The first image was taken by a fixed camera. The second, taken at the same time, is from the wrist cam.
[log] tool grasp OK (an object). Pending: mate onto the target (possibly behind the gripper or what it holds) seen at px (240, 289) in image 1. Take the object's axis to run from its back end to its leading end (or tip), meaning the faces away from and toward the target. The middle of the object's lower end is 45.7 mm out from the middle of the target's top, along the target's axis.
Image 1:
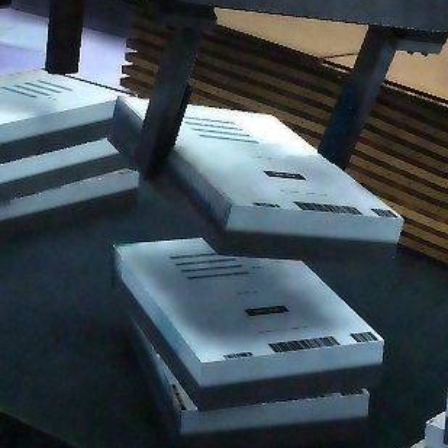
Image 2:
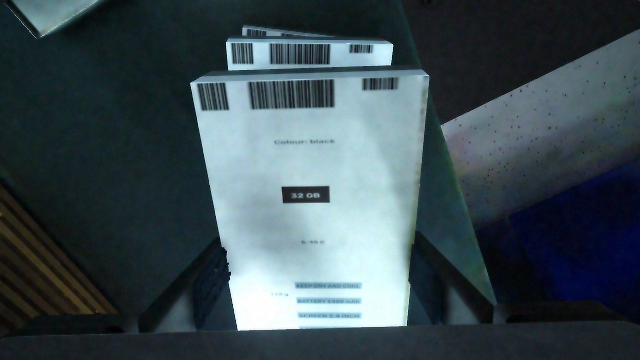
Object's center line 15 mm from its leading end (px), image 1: (250, 171)
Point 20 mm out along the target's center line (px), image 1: (242, 251)
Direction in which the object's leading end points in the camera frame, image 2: [0.05, -0.44, 0.90]
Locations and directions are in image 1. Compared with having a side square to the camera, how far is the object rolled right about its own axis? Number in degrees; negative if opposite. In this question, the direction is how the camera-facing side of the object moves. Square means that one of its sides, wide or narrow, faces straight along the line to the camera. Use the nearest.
27
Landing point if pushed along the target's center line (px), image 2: (309, 178)
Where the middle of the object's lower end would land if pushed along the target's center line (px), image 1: (238, 286)
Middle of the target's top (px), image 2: (309, 173)
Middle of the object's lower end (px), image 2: (319, 221)
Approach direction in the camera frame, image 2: [-0.14, -0.48, 0.87]
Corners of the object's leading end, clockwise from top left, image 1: (106, 139), (261, 156), (391, 266), (219, 255)
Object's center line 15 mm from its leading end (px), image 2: (317, 238)
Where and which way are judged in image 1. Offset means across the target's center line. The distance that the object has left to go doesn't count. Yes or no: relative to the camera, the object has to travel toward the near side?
Yes
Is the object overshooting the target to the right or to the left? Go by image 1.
left
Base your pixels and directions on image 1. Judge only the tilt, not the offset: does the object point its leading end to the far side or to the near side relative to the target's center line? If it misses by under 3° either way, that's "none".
none
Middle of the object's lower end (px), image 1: (242, 200)
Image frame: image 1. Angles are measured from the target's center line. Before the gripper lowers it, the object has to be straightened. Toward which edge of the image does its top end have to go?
Left
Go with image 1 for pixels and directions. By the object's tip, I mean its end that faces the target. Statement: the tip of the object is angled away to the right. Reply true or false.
false
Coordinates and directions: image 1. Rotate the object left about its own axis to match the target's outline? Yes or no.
Yes
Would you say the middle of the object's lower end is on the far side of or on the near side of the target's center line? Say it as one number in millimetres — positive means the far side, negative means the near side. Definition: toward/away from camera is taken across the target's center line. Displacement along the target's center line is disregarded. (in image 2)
3.4
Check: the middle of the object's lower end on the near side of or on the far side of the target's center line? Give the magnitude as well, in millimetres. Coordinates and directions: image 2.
3.4 mm to the far side
